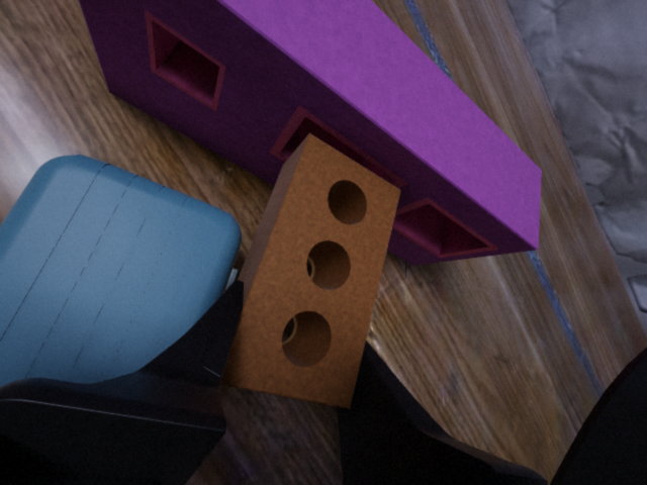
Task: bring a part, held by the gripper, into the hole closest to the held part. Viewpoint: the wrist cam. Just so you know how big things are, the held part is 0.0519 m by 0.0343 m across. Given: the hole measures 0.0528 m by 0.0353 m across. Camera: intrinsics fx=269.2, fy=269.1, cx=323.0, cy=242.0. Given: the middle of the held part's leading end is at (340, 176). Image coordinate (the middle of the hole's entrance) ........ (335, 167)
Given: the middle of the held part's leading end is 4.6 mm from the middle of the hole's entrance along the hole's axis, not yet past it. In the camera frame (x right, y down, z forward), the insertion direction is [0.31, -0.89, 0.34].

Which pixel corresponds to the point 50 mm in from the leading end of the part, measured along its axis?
(310, 269)

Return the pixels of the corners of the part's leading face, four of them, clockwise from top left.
(310, 132), (401, 189), (360, 207), (283, 164)

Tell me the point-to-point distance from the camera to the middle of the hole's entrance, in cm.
14.3 cm

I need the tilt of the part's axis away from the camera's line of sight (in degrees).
59°

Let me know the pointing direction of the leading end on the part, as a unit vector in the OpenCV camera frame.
[0.28, -0.91, 0.29]

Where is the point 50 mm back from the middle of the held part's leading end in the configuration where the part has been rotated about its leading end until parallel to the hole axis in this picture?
(307, 267)

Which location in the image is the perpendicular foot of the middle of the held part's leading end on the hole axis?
(332, 174)

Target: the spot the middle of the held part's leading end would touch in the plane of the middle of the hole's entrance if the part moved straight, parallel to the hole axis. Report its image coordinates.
(342, 169)

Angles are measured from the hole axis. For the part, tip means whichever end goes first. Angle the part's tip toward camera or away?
away

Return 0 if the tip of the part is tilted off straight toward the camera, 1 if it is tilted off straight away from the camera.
0

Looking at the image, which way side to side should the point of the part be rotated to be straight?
Right

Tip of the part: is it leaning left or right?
Left.

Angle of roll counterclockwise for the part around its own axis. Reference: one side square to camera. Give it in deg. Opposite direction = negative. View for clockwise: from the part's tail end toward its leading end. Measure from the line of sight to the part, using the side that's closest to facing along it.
-22
